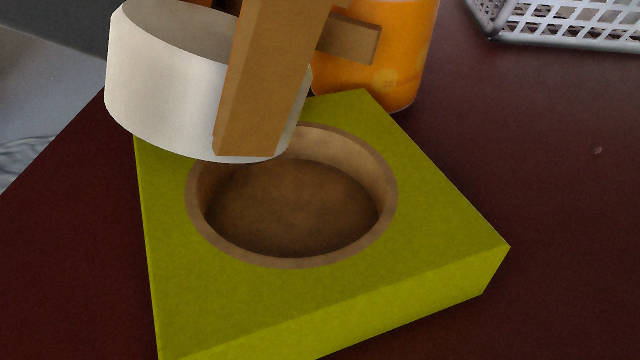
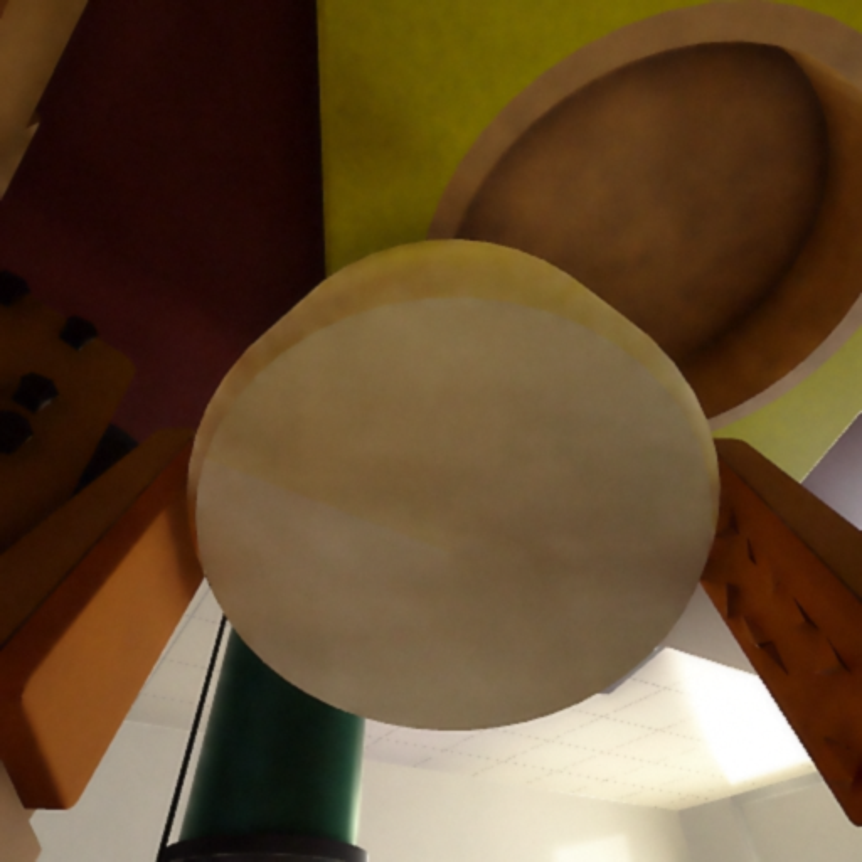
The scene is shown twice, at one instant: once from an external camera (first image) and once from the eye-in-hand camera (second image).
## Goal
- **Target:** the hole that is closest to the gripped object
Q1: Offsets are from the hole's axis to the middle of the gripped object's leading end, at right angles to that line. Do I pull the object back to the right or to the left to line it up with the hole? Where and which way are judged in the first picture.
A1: right
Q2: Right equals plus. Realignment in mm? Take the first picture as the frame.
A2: 23 mm
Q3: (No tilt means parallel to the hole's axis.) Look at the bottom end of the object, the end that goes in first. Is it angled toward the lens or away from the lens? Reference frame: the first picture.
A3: toward
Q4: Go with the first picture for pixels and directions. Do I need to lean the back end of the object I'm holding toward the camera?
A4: Yes.
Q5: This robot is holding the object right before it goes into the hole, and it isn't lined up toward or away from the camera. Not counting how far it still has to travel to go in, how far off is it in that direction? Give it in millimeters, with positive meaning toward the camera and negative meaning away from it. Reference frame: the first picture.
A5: -20 mm
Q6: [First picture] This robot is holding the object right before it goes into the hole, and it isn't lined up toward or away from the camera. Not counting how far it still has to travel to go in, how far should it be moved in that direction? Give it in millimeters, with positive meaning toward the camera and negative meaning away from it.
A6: +20 mm
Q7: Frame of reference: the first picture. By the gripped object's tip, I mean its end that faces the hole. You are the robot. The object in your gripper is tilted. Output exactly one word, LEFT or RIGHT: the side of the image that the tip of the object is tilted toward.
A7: LEFT
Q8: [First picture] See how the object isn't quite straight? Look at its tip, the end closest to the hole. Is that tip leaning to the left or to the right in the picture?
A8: Left
